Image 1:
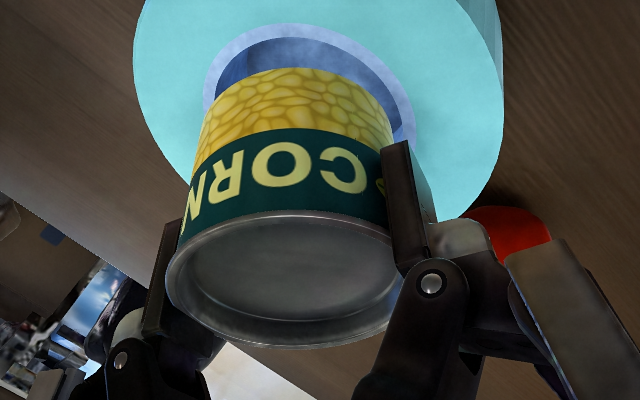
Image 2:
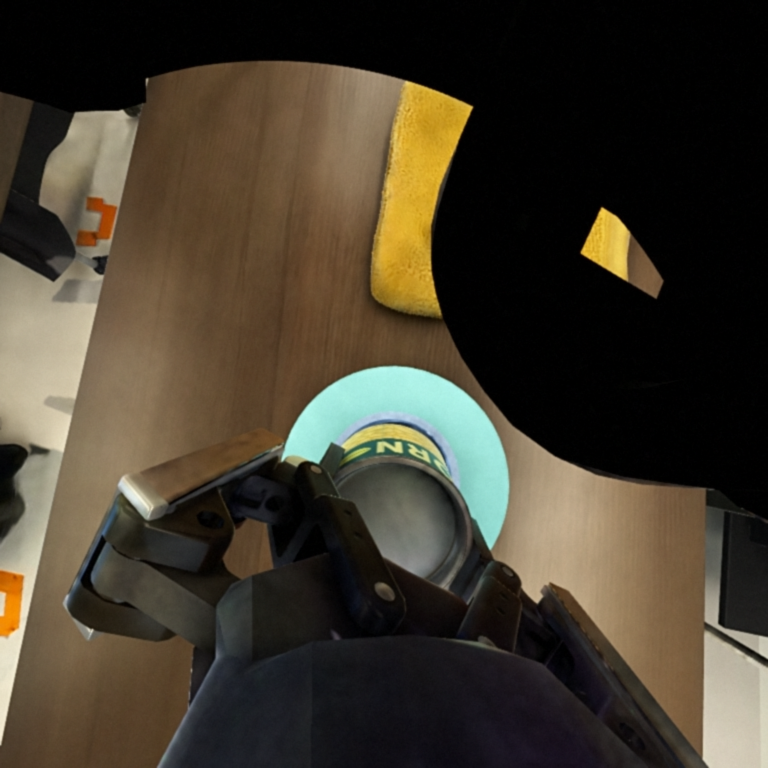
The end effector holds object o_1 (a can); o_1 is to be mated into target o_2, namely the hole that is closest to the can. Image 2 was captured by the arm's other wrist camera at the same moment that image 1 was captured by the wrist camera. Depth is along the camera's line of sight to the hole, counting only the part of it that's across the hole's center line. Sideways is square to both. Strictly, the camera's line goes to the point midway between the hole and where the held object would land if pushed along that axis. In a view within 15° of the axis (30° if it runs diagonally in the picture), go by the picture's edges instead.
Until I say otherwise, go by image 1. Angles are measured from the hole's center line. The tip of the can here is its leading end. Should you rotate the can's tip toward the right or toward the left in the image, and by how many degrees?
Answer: Toward the right, 17°
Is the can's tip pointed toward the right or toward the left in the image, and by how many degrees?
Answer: Toward the left, 17°
